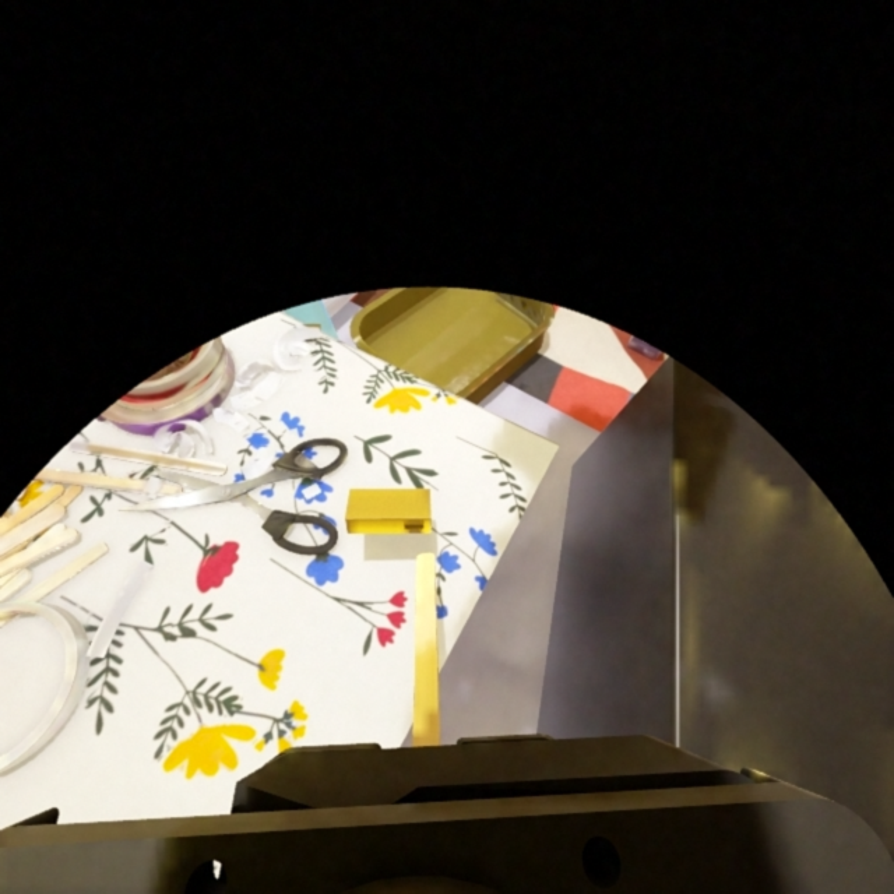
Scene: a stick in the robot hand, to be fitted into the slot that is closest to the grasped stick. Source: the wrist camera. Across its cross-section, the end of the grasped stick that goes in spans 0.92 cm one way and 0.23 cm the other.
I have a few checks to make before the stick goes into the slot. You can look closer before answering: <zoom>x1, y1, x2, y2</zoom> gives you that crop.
<zoom>340, 490, 480, 630</zoom>
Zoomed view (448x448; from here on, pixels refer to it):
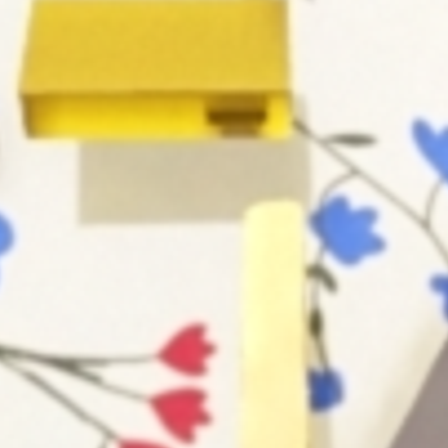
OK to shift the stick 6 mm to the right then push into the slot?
No. That move goes the wrong way. Swing the stick's back end 8° further from the camera, pivoting on its leading end. Roll it 12° clockwise, as seen from its back end. Shift the stick 6 mm to the left. Then guide it straight in.
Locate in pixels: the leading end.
(274, 206)
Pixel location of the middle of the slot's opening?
(237, 116)
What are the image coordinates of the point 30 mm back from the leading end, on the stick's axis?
(275, 375)
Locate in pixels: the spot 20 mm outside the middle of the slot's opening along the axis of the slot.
(236, 220)
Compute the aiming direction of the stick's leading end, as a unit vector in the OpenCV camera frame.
[-0.05, -0.56, 0.83]
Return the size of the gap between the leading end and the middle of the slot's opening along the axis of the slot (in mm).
18 mm
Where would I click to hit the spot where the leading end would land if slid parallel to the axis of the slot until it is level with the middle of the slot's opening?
(272, 115)
